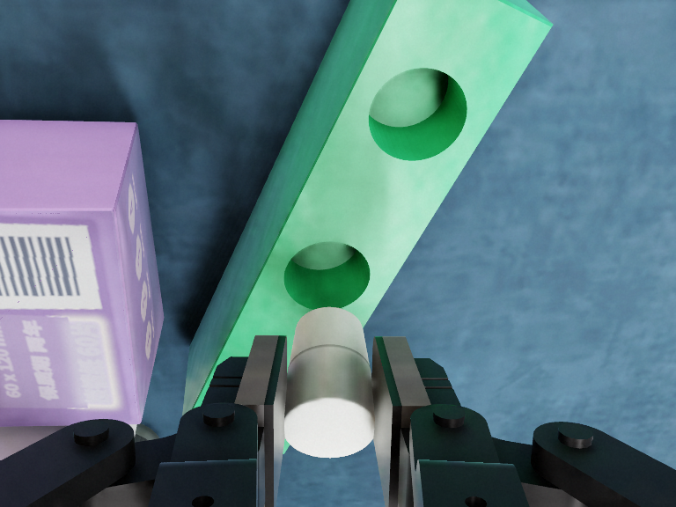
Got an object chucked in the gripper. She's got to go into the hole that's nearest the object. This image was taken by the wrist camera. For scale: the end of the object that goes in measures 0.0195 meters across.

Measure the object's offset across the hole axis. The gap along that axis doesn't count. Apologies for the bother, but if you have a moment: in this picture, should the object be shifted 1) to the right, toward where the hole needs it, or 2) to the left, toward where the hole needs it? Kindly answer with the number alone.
1
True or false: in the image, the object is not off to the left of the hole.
False
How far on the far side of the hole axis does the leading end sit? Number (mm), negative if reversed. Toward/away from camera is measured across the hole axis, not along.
+8.0
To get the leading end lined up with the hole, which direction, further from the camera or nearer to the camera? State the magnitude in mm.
nearer, 8.0 mm
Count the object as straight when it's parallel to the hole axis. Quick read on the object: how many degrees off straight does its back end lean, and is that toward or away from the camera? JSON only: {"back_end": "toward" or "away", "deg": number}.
{"back_end": "away", "deg": 2}
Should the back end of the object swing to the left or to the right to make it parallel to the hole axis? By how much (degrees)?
right, 5 degrees
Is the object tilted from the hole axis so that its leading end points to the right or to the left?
right
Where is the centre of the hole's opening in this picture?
(327, 277)
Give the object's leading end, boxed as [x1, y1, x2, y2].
[295, 305, 363, 354]
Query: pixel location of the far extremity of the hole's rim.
(331, 310)
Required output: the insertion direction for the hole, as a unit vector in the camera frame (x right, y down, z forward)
[-0.10, -0.58, 0.81]
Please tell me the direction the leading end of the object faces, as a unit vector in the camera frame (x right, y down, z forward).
[-0.01, -0.62, 0.79]
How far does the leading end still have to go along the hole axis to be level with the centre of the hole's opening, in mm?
11.2 mm
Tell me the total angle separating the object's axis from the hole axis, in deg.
6 degrees
